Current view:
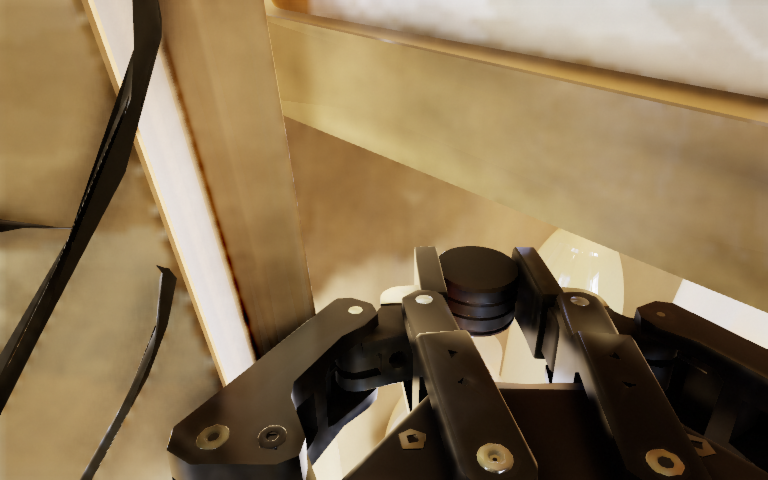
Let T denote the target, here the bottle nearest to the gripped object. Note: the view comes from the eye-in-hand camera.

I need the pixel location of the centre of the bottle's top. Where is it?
(467, 348)
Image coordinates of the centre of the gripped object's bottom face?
(472, 310)
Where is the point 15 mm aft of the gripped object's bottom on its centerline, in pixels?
(475, 275)
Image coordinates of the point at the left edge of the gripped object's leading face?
(431, 304)
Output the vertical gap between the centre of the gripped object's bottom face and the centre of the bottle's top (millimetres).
15.1 mm
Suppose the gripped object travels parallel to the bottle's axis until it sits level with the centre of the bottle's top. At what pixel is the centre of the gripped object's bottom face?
(468, 338)
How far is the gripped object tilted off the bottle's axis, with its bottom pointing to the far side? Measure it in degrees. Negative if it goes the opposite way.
-8
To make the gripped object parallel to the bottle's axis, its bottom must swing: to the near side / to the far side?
Far side
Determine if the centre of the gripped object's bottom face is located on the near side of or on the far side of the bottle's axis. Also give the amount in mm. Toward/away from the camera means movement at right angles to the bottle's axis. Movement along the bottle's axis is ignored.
Far side, 5.0 mm
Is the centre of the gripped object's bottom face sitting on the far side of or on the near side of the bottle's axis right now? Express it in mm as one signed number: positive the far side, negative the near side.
5.0
